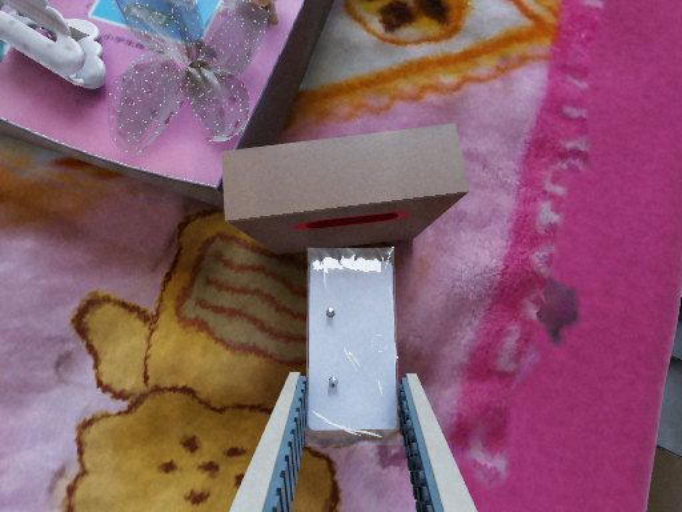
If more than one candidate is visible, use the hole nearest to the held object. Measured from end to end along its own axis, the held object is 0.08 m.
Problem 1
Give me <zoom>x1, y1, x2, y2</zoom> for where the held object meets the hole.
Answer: <zoom>280, 160, 600, 480</zoom>
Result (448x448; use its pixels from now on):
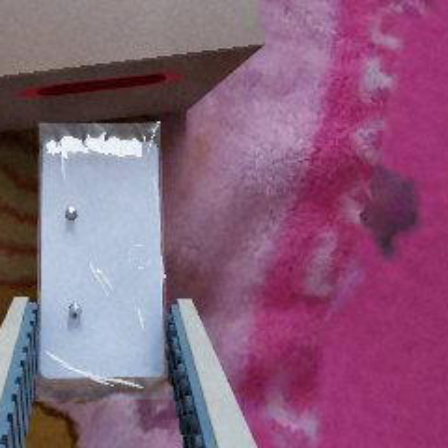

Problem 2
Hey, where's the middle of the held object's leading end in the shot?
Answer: [99, 122]

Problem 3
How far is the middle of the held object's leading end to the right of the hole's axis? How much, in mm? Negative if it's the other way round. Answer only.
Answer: -2.2

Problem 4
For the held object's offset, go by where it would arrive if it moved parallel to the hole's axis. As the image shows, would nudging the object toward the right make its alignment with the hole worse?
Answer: No

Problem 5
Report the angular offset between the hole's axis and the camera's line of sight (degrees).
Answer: 74°

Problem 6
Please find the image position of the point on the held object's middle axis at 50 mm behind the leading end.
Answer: [100, 288]

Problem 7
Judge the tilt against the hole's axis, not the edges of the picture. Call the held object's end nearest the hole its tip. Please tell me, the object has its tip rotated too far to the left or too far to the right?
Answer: Too far to the right.

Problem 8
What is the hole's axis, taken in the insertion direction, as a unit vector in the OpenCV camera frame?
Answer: [-0.12, -0.98, 0.16]

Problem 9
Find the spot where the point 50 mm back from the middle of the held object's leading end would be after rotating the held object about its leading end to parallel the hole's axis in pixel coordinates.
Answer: [121, 288]

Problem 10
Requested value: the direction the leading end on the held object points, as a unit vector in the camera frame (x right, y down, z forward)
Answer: [0.00, -0.99, 0.14]

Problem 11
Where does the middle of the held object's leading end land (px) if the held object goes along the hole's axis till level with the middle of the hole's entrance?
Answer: [95, 87]

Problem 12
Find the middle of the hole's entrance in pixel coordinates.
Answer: [101, 85]
